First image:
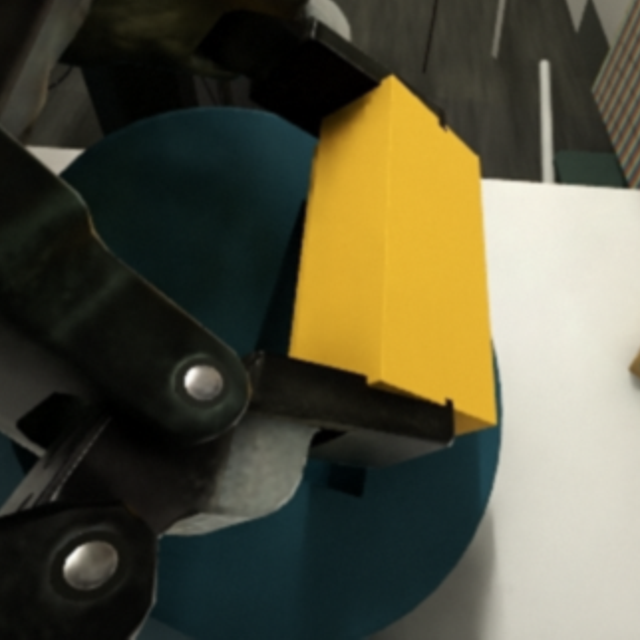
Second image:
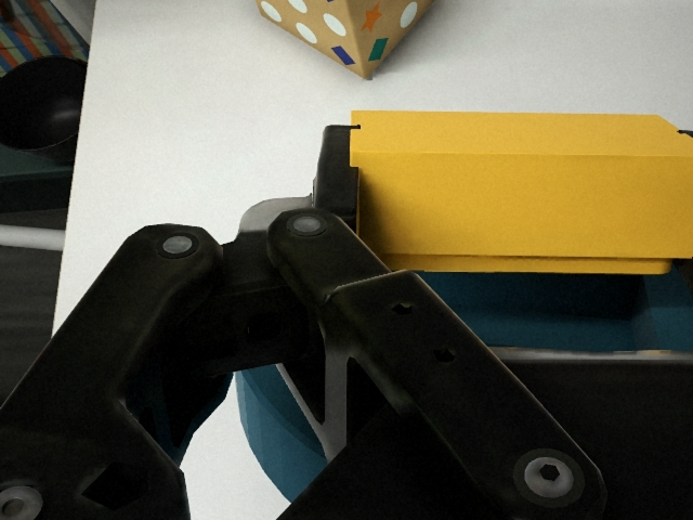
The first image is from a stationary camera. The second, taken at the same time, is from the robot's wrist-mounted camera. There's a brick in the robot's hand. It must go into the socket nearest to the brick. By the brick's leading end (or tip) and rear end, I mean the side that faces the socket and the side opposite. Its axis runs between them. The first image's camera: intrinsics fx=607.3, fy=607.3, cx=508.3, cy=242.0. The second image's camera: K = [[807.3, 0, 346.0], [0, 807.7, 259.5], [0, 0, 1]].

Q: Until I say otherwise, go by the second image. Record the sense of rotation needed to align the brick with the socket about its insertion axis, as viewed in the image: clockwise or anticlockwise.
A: clockwise
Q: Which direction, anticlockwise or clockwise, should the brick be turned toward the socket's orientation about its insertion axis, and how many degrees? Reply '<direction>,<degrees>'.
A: clockwise,9.3
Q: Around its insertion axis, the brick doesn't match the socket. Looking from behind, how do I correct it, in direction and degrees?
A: Clockwise by 9.3°
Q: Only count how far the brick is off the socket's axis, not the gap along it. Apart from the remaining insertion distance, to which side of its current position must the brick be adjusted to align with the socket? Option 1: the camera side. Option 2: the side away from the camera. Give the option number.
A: 2
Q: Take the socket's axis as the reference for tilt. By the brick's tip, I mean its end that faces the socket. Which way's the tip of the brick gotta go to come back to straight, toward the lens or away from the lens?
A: Away
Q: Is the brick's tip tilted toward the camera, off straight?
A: Yes.
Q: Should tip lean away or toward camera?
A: away
